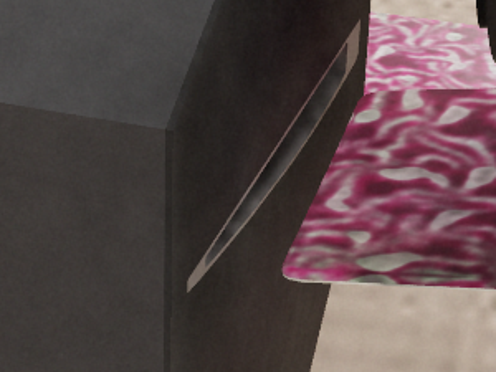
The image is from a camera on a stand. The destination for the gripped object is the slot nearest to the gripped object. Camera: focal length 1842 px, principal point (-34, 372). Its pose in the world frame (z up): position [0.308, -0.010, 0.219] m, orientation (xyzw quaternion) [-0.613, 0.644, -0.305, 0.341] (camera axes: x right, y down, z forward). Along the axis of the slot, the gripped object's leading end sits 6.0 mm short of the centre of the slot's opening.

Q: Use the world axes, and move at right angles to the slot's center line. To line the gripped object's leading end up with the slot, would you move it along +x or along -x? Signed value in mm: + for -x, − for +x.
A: 0
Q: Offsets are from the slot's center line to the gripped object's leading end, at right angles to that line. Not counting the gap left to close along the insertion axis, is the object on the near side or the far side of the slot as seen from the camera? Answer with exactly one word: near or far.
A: far
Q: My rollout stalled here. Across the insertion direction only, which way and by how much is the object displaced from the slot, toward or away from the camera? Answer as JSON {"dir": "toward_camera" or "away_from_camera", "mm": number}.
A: {"dir": "away_from_camera", "mm": 1}
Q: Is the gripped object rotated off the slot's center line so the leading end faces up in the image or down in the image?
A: Down
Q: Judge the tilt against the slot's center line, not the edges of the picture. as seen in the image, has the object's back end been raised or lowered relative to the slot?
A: it's been raised.
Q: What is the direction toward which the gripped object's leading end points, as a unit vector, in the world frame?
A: [0.37, 0.92, -0.11]
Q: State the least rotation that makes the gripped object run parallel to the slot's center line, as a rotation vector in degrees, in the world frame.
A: [6, -3, -5]
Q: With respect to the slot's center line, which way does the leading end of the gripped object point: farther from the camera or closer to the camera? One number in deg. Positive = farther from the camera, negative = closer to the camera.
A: -1
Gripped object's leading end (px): (322, 178)
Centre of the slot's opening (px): (282, 159)
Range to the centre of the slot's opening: 26.7 cm
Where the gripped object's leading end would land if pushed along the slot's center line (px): (282, 172)
